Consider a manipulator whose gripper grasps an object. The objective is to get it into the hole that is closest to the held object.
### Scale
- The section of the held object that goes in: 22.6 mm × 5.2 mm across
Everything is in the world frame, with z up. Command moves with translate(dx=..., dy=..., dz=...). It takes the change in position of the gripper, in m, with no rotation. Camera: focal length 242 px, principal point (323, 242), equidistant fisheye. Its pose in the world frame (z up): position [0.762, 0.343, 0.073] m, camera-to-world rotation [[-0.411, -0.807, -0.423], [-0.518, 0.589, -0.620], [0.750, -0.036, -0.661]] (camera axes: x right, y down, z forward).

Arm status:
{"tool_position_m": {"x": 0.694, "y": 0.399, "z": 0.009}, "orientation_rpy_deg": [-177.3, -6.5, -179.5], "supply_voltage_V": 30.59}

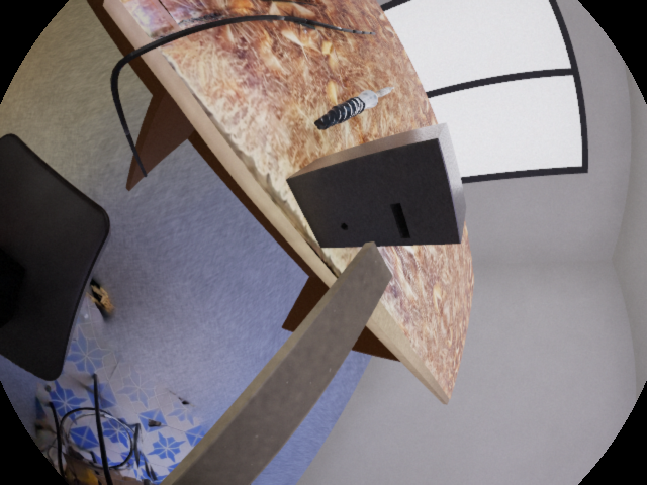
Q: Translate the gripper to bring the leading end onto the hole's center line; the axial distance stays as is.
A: translate(dx=0.000, dy=0.000, dz=0.000)
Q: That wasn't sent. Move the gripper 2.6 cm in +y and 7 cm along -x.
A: translate(dx=-0.070, dy=0.026, dz=0.000)
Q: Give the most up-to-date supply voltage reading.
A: 30.59 V
